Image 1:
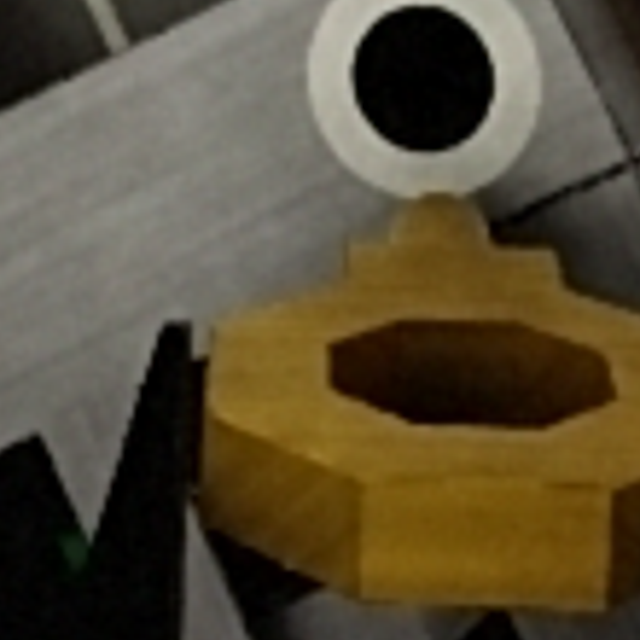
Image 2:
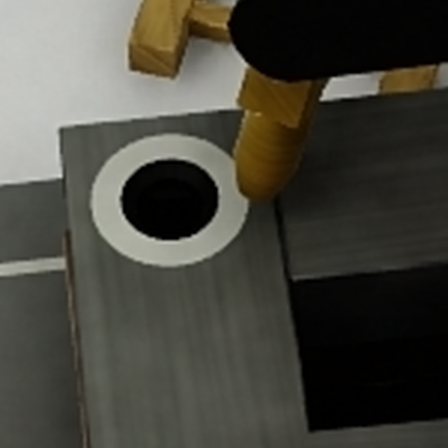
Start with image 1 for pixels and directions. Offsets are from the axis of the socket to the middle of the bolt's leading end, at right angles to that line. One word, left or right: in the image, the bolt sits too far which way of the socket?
right
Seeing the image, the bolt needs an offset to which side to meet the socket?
The left
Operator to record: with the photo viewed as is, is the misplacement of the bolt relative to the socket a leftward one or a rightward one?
Rightward
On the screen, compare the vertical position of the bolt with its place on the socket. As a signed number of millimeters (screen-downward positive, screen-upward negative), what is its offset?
+8.0 mm
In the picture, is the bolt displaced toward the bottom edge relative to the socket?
Yes
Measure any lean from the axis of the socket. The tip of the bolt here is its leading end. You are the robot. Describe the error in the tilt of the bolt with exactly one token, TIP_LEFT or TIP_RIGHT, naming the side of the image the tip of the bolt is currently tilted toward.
TIP_LEFT
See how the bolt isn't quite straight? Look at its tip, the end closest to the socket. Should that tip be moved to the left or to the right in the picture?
Right
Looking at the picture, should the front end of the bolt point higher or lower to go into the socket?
lower
